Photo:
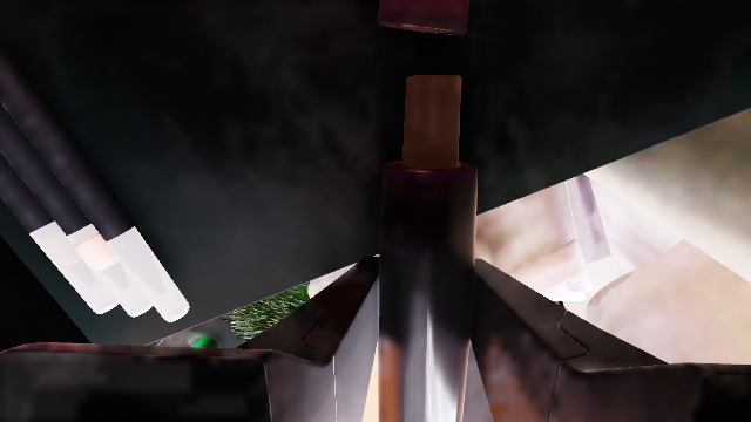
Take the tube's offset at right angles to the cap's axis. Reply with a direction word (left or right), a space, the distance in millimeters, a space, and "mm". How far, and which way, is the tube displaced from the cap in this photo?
right 4.1 mm
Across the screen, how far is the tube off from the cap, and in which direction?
4.1 mm to the right
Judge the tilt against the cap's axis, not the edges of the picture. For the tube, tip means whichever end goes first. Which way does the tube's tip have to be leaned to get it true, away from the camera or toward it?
Toward
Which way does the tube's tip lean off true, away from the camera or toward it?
Away
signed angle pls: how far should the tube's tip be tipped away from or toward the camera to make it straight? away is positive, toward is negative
-5°
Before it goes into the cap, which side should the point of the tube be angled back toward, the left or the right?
It should be angled back toward the right.
